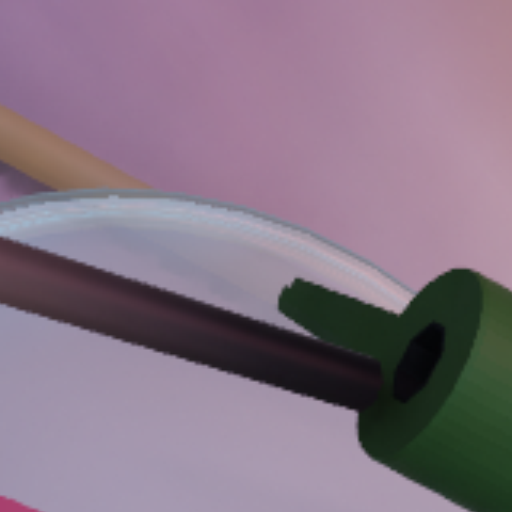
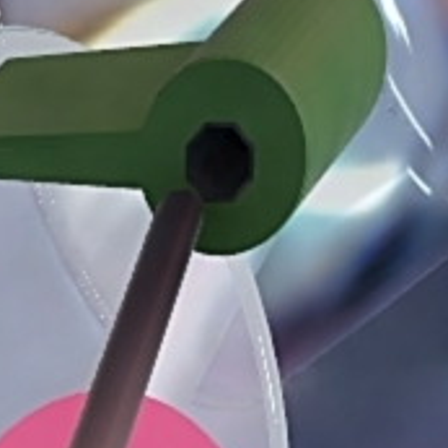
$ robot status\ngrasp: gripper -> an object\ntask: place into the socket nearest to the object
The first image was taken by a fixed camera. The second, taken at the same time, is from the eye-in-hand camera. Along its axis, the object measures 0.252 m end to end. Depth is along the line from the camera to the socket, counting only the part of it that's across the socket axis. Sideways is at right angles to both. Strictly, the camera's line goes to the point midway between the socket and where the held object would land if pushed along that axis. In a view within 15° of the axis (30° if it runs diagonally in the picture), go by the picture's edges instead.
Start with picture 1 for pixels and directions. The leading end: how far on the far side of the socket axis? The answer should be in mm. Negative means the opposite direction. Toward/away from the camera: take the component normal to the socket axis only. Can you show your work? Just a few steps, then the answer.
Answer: Picture 1: leading end at (365, 384), socket at (418, 362)
Picture 2: leading end at (180, 212), socket at (219, 163)
Let g be the gap along the axis, d the offset away from picture 1's camera, and s the offset downward in picture 1
s ≈ 3.6 mm
In picture 1 it looks 2.9 mm out along the axis: 0.92 g + 0.4 d = 2.9
In picture 2 it looks 0.2 mm across the axis (right is positive): -0.72 d + 0.69 s = 0.2
Solving: g = 1.8 mm, d = 3.2 mm
Answer: 3.2
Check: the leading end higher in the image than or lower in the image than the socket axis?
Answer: Lower
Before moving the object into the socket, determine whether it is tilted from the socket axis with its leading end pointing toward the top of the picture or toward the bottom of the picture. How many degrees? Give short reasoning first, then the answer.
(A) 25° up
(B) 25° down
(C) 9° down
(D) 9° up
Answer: Leading end at (365, 384)
30 mm back along its center line: (54, 287)
If it were straight, that would be at (52, 215)
The difference has a component of 61.1 px toward the bottom of the picture
At about 13.02 px/mm, that's 61.1 / 13.02 = 4.7 mm
Its back end leans asin(4.7 / 30) = 9° that way, so its leading end points toward the top of the picture
Answer: D
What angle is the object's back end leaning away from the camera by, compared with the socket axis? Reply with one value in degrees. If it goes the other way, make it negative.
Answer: -12
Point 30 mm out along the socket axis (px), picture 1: (106, 191)
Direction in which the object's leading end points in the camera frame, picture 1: [0.76, 0.28, 0.58]
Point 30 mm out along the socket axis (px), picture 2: (74, 332)
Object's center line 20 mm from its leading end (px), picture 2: (130, 355)
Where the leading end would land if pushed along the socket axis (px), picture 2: (188, 203)
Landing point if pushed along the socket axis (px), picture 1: (383, 394)
